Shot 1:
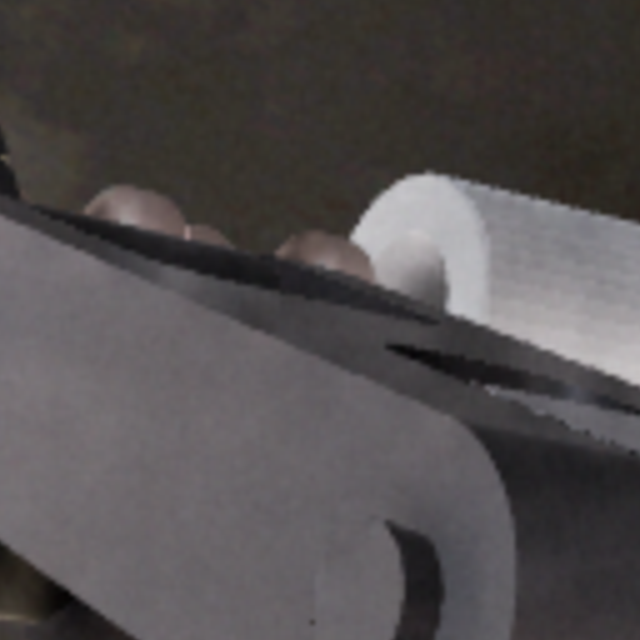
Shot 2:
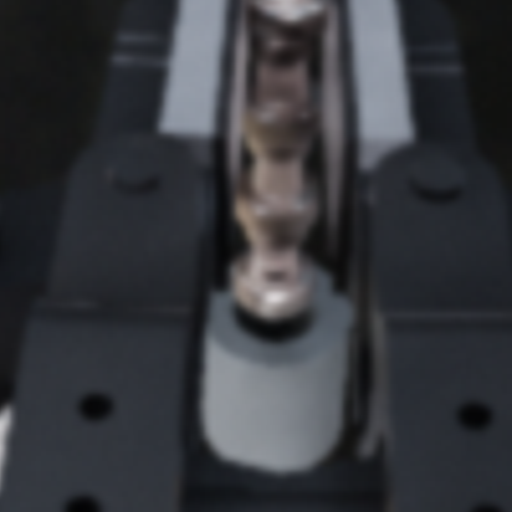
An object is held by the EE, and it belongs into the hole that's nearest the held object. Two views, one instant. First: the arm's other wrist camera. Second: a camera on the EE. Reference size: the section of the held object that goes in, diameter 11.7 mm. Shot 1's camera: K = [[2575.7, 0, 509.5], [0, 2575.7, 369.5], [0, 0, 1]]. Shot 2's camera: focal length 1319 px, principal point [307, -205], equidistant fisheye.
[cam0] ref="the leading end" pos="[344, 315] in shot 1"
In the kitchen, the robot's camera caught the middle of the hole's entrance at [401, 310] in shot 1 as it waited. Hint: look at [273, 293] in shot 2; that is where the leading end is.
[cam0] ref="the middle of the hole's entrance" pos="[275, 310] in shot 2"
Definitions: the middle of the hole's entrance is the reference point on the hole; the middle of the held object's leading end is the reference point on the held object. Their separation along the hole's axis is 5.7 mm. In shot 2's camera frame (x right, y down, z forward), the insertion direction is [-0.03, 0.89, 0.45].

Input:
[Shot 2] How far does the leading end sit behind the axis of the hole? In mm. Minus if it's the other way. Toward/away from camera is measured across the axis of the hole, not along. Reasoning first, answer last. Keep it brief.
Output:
Shot 2: leading end at [273, 293], hole at [275, 310]
Shot 1: leading end at [344, 315], hole at [401, 310]
Let g be the gap along the axis, d the offset away from shot 2's camera, and s the offset to the right in shot 2
s ≈ -0.3 mm
In shot 2 it looks 2.4 mm out along the axis: 0.65 g + 0.76 d = 2.4
In shot 1 it looks 1.3 mm across the axis (down is positive): -0.63 d - 0.78 s = 1.3
Solving: g = 5.7 mm, d = -1.7 mm
Answer: -1.7
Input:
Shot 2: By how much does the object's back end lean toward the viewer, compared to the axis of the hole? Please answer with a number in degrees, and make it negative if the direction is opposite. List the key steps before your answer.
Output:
Leading end at [273, 293]
30 mm back along its center line: [278, 134]
If it were straight, that would be at [278, 137]
The difference has a component of 3.1 px away from the viewer
At about 5.2 px/mm, that's 3.1 / 5.2 = 0.6 mm
Its back end leans asin(0.6 / 30) = 1° that way, so its leading end points toward the viewer
Answer: -1
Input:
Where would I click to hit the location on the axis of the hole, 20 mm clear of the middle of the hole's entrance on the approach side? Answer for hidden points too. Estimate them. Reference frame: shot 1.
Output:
[178, 263]
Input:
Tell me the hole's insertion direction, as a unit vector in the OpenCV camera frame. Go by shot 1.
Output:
[0.80, 0.16, 0.58]
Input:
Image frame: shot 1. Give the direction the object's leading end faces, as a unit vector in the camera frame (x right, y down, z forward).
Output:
[0.80, 0.17, 0.57]
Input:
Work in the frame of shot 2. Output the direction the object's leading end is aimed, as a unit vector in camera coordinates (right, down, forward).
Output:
[-0.04, 0.90, 0.43]
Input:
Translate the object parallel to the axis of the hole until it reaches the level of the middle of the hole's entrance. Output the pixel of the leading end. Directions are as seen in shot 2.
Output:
[273, 318]
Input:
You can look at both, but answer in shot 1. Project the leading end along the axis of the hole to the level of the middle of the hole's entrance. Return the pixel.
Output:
[405, 328]
